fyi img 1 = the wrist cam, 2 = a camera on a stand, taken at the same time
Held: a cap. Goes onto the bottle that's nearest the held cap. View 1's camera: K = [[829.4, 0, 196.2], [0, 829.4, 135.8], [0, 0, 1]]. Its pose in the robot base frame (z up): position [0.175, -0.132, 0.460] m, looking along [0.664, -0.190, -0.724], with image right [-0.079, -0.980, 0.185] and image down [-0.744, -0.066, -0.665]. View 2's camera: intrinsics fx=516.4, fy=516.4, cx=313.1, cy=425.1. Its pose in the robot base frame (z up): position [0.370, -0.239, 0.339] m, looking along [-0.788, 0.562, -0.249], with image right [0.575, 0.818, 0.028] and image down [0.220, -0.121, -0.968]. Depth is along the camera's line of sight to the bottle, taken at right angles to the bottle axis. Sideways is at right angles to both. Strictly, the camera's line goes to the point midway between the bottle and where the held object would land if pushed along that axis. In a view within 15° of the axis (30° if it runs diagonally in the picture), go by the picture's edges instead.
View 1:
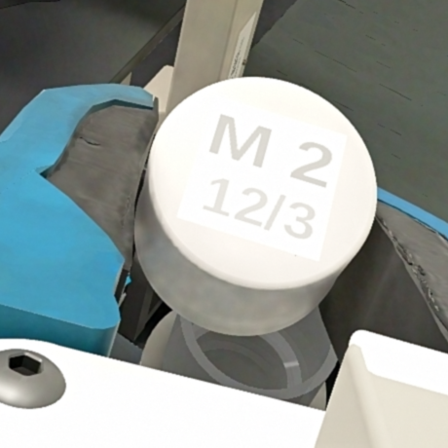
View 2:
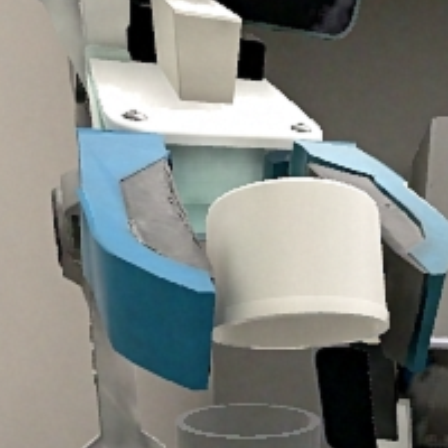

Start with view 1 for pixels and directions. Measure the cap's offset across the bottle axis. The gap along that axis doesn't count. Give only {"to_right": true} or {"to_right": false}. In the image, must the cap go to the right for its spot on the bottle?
{"to_right": true}
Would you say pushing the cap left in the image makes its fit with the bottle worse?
Yes
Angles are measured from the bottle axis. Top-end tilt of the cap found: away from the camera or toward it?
The top end is tilted 16° toward the camera.
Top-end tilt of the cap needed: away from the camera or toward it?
The top end needs tilting 16° away from the camera.
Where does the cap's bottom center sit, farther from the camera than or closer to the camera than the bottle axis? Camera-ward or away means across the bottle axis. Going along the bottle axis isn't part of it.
Farther
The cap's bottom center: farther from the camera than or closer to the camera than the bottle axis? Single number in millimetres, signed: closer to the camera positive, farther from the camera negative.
-3.2
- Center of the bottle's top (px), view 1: (261, 321)
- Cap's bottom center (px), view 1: (239, 230)
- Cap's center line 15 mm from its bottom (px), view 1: (252, 202)
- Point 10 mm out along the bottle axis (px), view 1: (273, 296)
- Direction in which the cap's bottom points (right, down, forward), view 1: [-0.12, 0.45, 0.89]
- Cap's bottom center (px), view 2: (298, 333)
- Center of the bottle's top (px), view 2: (249, 418)
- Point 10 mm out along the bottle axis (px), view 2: (248, 378)
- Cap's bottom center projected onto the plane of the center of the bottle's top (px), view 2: (297, 421)
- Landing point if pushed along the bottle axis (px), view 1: (217, 287)
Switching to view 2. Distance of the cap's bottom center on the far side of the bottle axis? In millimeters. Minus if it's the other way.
-2.3
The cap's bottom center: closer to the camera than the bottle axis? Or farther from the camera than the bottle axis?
Closer
